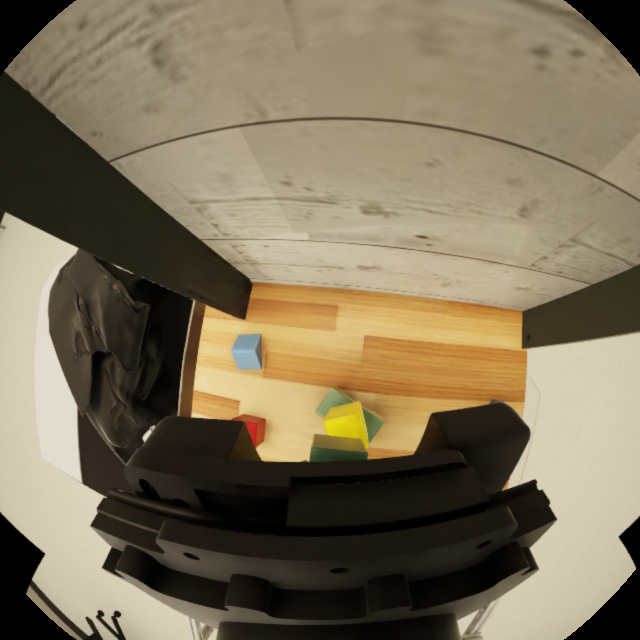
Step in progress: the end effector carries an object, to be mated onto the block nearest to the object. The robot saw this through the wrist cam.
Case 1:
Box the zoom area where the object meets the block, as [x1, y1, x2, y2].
[290, 390, 410, 510]
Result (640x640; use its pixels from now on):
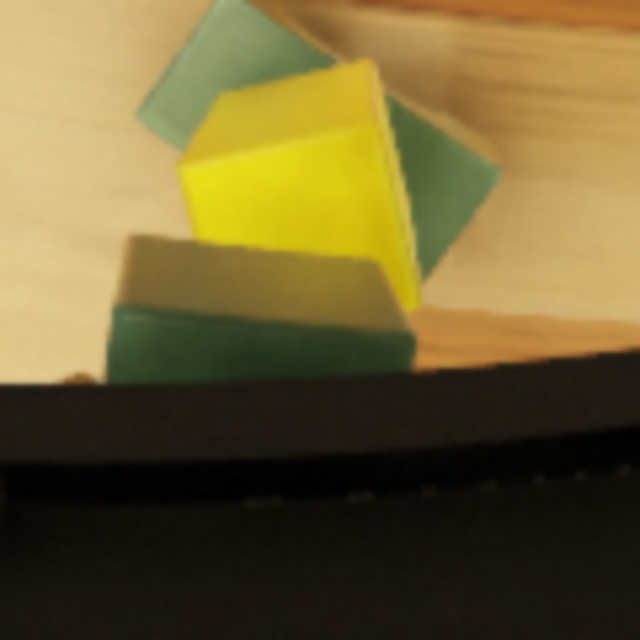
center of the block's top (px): (298, 238)
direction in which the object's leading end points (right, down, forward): [0.02, 0.16, 0.99]
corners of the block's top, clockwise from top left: (173, 163), (377, 117), (423, 310), (221, 353)
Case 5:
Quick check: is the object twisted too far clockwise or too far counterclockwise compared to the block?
clockwise
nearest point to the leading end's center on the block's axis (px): (284, 317)
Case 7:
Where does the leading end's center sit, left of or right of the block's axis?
left
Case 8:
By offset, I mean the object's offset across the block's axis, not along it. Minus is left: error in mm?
-4 mm
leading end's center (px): (238, 362)
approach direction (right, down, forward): [0.14, 0.15, 0.98]
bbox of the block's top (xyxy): [173, 117, 423, 353]
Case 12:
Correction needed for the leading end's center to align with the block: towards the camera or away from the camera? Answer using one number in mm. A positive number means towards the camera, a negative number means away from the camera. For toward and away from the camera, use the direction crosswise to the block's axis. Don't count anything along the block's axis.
7
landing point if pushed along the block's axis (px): (261, 277)
